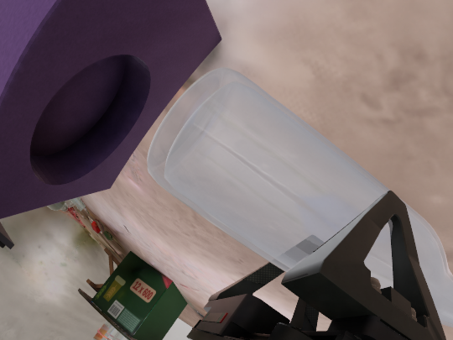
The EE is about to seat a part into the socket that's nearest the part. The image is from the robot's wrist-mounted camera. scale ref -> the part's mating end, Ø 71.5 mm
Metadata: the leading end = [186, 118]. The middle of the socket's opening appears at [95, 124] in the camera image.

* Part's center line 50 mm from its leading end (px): [262, 175]
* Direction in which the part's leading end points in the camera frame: [-0.80, -0.59, -0.09]
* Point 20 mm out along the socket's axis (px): [121, 152]
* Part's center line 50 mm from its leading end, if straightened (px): [259, 179]
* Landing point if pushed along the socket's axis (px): [153, 90]

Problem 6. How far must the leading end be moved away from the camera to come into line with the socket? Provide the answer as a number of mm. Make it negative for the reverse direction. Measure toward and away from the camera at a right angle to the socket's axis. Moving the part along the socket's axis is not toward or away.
-24

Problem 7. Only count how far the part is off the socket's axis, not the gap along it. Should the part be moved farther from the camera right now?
No

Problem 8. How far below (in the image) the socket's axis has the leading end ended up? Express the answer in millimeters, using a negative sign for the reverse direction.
-33

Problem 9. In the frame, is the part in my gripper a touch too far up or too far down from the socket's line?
up

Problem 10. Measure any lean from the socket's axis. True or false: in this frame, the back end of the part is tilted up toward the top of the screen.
True

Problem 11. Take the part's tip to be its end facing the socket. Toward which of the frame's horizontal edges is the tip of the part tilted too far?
Toward the bottom edge

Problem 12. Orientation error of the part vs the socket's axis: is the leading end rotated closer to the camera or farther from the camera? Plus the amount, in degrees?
Closer, 2 degrees

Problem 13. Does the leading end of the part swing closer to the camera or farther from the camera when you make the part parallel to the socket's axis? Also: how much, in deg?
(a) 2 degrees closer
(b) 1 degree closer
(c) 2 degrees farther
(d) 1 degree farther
c
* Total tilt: 4 degrees
